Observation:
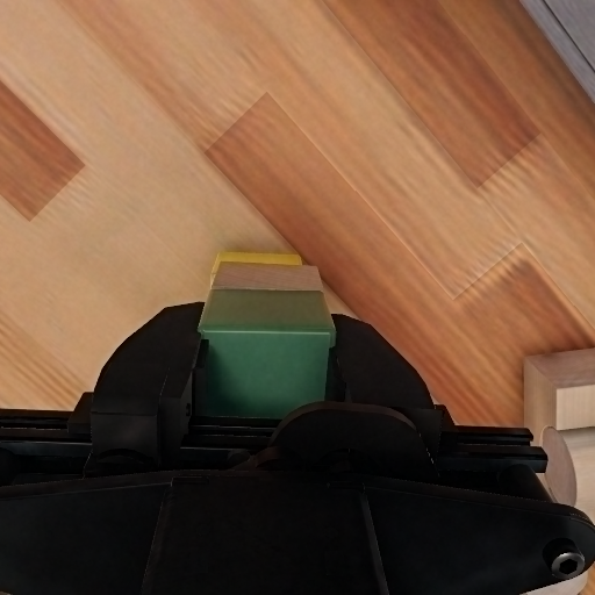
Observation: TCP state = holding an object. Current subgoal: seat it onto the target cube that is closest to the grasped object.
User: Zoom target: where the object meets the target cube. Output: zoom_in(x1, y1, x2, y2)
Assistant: zoom_in(170, 170, 410, 410)
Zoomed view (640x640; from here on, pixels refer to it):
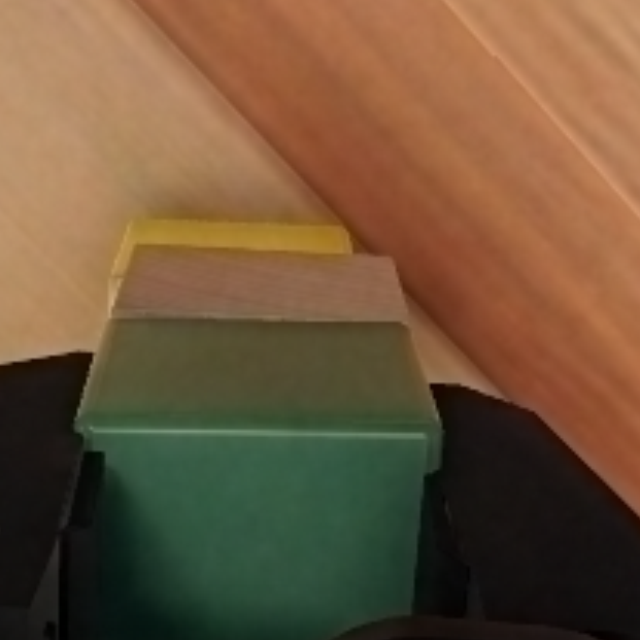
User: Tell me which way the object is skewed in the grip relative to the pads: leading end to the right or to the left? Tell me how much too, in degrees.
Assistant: 0°
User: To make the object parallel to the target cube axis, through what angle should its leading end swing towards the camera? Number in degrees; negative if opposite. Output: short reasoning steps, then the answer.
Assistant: Leading end at (255, 462)
20 mm back along its center line: (256, 549)
If it were straight, that would be at (253, 547)
The difference has a component of 2.1 px further from the camera
At about 11.0 px/mm, that's 2.1 / 11.0 = 0.2 mm
Its tail end leans asin(0.2 / 20) = 1° that way, so its leading end points nearer to the camera
Answer: -1
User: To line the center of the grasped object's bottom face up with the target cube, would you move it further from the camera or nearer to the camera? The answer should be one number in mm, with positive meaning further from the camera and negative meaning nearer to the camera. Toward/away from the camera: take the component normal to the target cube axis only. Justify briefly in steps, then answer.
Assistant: Leading end at (255, 462), target cube at (255, 456)
Gap along the axis ≈ 8.2 mm
Pushed straight on, it lands at (256, 433)
Its miss has a component of 23.4 px nearer to the camera
Scale that way ≈ 9.4 px/mm
Offset = 23.4 / 9.4 = 2.5 mm
Answer: +2.5
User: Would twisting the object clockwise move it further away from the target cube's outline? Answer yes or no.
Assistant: No
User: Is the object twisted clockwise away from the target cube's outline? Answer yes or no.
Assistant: No
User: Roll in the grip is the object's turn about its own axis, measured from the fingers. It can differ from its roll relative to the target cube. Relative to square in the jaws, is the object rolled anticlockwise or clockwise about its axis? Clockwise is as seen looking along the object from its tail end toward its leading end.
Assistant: Anticlockwise
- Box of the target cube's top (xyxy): [101, 309, 415, 595]
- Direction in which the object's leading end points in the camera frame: [-0.05, -0.30, 0.95]
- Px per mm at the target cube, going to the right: 10.0
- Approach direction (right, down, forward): [-0.04, -0.29, 0.96]
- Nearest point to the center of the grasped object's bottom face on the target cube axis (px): (254, 486)
